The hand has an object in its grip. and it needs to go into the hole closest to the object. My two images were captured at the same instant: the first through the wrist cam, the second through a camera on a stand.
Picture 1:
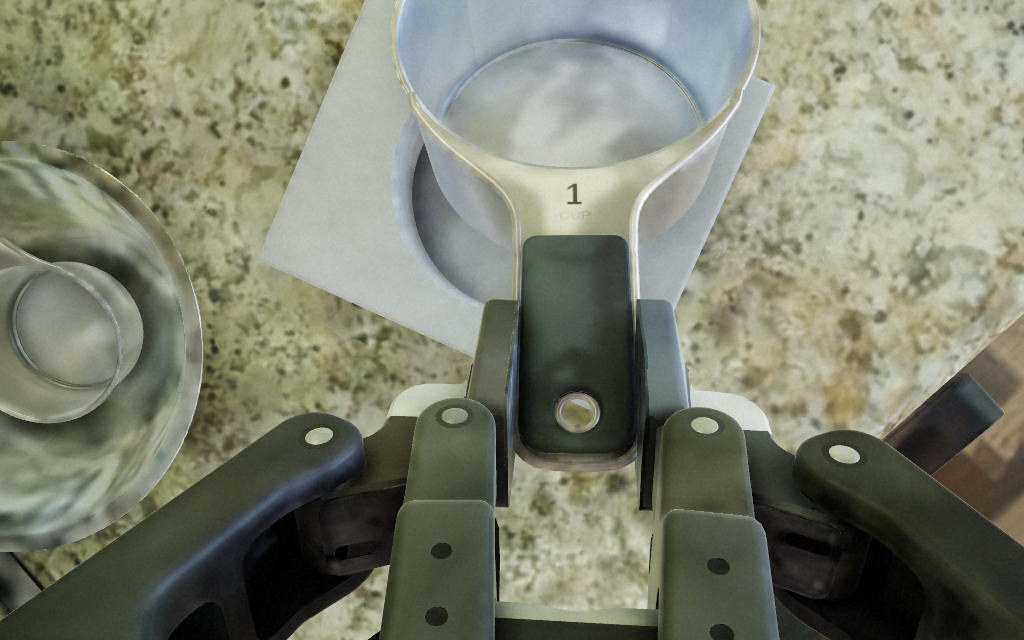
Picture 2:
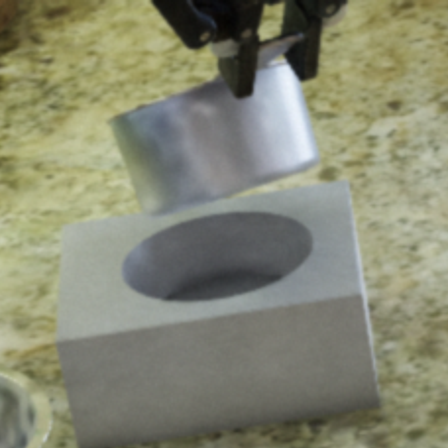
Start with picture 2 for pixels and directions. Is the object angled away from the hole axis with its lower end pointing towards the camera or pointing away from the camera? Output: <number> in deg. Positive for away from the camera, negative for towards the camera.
-26
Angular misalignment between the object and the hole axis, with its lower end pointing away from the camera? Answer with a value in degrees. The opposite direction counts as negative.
-26
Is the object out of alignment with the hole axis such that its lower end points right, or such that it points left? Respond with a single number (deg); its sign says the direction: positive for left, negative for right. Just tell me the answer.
-7
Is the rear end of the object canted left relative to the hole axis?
yes
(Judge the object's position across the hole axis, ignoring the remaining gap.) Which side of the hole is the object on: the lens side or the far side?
the far side
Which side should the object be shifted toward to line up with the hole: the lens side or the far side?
the lens side
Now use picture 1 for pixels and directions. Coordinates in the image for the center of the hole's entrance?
(521, 182)
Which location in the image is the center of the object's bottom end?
(570, 142)
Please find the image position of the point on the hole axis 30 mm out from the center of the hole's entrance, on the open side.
(512, 167)
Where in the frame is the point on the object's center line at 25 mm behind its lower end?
(571, 82)
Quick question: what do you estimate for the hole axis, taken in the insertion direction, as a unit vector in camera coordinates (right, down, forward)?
[0.09, -0.03, 1.00]
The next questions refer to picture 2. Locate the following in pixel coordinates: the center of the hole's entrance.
(217, 255)
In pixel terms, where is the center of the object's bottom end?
(233, 192)
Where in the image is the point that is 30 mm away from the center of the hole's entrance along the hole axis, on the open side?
(205, 193)
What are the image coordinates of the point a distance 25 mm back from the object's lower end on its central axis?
(216, 137)
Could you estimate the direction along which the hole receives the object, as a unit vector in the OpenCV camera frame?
[0.18, 0.87, 0.46]
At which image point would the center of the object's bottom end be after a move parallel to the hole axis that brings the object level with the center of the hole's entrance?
(241, 237)
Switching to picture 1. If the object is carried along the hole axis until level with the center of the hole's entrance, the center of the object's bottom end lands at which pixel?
(571, 155)
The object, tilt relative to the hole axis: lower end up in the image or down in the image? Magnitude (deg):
27 deg down
